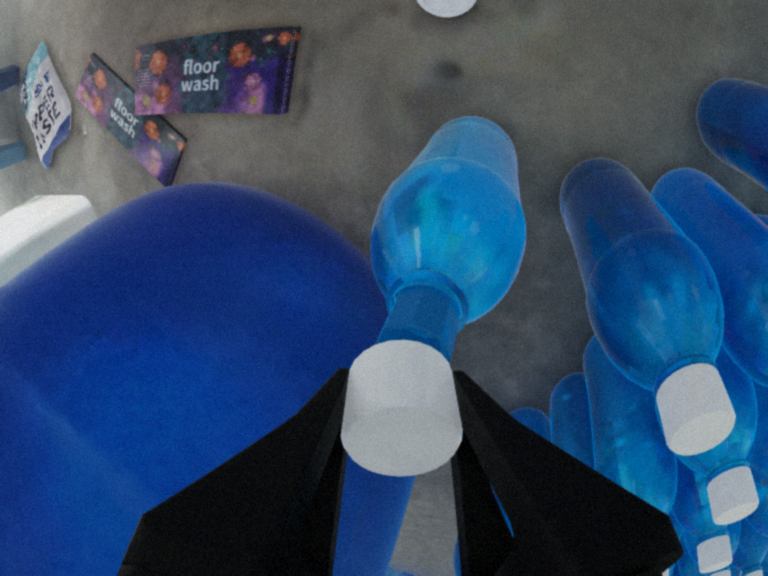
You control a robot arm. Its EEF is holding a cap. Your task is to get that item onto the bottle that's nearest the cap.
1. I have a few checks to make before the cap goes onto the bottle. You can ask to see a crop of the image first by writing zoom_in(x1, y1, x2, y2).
zoom_in(270, 270, 480, 480)
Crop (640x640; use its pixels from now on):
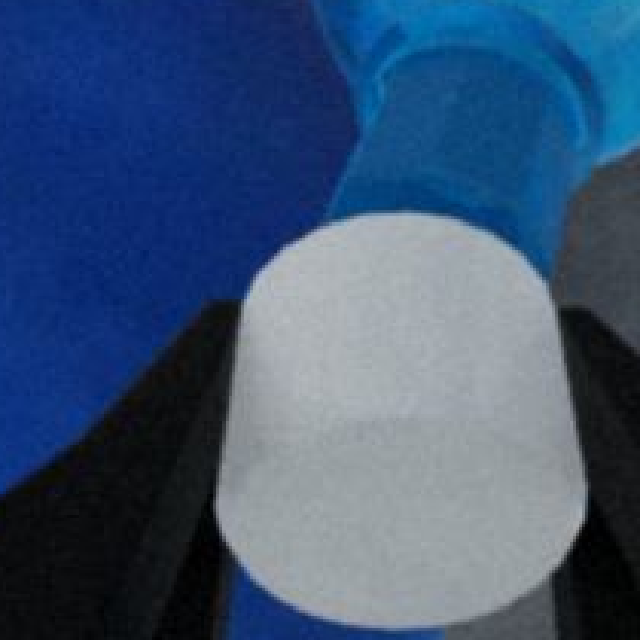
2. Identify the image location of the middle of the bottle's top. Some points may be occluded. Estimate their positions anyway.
(432, 254)
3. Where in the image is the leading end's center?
(397, 340)
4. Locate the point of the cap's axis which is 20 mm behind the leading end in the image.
(401, 498)
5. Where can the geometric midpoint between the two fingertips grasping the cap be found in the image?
(397, 352)
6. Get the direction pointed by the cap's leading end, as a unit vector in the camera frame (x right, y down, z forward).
[0.02, -0.48, 0.88]
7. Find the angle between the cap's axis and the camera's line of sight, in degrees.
42°
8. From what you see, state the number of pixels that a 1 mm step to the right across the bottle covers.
9.4
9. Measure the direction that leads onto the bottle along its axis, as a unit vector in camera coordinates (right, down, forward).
[0.28, -0.55, 0.79]
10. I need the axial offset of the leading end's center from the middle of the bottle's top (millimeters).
14.3 mm
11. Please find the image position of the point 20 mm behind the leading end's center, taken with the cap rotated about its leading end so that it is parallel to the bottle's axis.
(339, 506)
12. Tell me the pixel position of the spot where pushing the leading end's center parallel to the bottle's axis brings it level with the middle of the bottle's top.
(430, 241)
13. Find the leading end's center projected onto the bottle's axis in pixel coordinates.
(399, 352)
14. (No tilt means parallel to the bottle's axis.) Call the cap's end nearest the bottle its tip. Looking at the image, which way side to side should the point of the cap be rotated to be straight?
Right
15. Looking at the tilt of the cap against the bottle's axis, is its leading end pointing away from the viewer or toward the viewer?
Away
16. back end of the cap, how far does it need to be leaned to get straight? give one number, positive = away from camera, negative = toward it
+9°
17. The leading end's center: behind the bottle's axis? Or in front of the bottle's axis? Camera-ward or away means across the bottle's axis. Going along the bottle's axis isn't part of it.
In front
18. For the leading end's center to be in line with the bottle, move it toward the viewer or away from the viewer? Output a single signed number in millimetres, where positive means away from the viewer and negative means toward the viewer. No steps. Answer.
1.7
